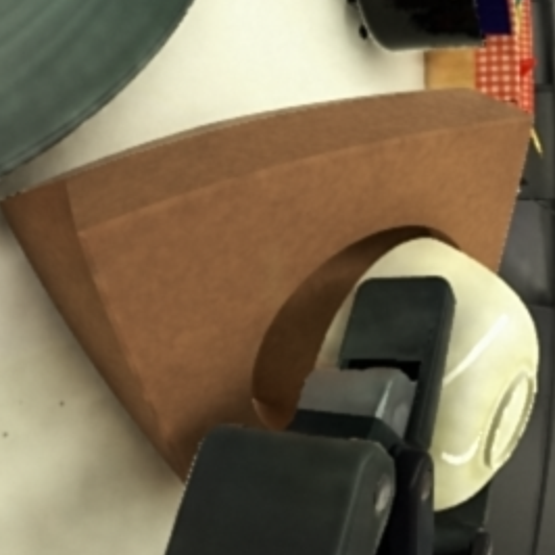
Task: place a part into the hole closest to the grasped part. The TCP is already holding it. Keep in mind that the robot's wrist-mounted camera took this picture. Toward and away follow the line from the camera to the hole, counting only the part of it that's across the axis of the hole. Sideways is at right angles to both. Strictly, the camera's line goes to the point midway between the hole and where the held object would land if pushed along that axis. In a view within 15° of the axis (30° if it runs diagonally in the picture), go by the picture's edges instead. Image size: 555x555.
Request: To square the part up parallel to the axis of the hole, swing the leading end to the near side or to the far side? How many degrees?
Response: 1° to the near side
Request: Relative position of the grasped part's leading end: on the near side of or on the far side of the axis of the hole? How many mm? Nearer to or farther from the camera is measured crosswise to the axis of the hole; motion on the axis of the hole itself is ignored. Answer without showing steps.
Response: 0.3 mm to the near side
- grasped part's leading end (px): (400, 373)
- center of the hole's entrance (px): (371, 345)
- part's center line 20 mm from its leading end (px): (457, 398)
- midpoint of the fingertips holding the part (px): (452, 343)
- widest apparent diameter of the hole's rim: 263 px
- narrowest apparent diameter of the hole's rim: 152 px
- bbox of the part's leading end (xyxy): [304, 237, 465, 494]
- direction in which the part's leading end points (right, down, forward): [-0.80, -0.32, 0.51]
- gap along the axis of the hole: 14.7 mm
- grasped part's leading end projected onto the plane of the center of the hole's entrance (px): (371, 344)
